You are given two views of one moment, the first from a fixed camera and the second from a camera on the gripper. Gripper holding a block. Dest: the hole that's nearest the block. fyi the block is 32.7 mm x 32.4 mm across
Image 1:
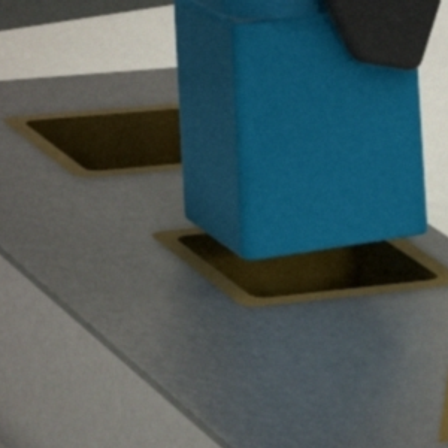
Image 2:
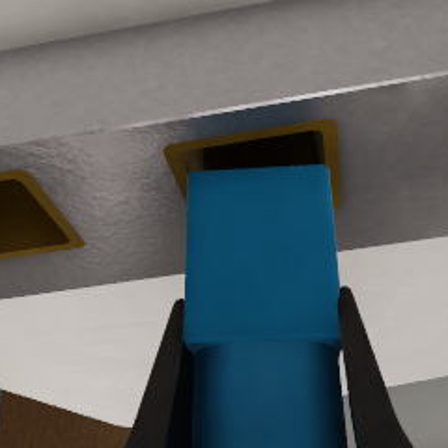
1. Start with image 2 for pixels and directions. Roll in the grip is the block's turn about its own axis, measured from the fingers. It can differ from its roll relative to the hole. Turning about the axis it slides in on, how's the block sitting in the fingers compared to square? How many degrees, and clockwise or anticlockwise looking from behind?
6 degrees clockwise
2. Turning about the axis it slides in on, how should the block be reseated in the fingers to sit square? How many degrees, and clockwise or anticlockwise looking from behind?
6 degrees anticlockwise
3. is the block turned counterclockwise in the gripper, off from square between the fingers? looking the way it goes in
no
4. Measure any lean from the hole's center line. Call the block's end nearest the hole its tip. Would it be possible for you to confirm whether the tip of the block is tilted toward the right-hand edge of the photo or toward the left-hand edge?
It is tilted toward the right-hand edge.
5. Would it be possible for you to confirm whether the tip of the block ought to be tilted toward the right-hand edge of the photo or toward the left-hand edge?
It ought to be tilted toward the left-hand edge.
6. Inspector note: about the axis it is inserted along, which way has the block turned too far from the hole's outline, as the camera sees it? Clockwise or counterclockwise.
clockwise
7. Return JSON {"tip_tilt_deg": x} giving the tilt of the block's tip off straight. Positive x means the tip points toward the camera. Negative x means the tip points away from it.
{"tip_tilt_deg": 4}
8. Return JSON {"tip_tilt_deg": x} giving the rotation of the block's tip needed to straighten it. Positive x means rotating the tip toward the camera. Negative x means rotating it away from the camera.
{"tip_tilt_deg": -4}
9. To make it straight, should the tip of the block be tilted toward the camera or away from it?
The tip should be tilted 4° away from the camera.
